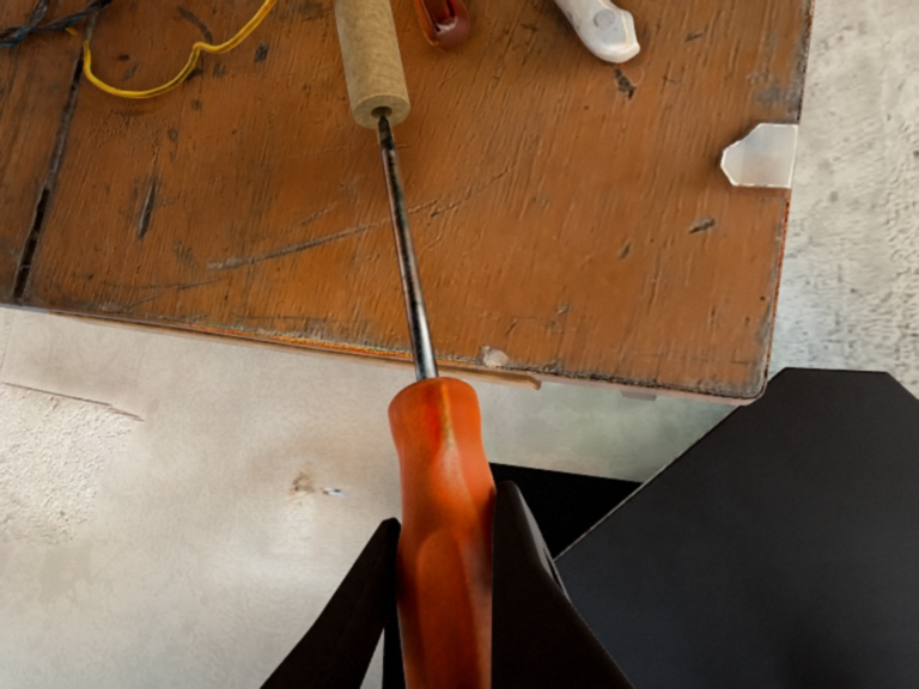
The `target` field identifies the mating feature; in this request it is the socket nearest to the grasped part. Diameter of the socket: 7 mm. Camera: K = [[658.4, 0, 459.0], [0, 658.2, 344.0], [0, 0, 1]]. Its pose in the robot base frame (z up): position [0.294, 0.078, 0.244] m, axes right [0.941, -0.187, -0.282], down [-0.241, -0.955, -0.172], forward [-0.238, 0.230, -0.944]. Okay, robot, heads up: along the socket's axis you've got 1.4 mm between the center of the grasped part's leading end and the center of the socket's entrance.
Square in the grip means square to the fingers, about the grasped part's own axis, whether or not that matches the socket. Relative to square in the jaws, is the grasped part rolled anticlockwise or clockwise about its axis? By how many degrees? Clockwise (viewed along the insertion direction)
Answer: Unclear from this view: somewhere between 23° clockwise and 6° anticlockwise. I'd look again from closer, or from another side.
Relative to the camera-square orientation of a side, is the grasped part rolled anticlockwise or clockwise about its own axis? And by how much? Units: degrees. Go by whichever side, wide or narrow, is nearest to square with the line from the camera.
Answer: Can't tell exactly from this view: probably between 5° clockwise and 24° anticlockwise. I'd look again from closer, or from another side.
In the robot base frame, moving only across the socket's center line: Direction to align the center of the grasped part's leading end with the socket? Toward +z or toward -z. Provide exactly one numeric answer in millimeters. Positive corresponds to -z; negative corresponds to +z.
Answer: 0
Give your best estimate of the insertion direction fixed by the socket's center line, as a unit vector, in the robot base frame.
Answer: [0.00, 1.00, 0.00]
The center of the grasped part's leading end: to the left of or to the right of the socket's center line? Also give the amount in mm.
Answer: 0 mm
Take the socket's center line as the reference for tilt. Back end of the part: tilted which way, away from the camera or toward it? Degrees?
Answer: Toward the camera, 21°
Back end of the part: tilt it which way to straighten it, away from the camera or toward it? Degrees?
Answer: Away from the camera, 21°
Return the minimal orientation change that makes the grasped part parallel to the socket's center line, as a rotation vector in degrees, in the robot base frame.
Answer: [20, 0, -6]
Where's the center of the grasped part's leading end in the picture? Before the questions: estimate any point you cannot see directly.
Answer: (382, 116)
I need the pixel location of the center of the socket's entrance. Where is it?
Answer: (381, 112)
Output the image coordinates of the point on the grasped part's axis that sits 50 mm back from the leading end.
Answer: (402, 226)
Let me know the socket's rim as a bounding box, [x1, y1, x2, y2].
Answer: [370, 106, 392, 118]
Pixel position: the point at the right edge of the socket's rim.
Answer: (392, 110)
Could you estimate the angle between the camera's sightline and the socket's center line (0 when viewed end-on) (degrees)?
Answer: 57°
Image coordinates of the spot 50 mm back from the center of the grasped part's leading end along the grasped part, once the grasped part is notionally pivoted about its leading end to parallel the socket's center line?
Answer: (408, 259)
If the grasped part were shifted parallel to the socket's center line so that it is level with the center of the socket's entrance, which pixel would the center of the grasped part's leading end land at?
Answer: (382, 112)
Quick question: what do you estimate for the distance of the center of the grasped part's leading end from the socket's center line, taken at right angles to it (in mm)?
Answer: 0 mm
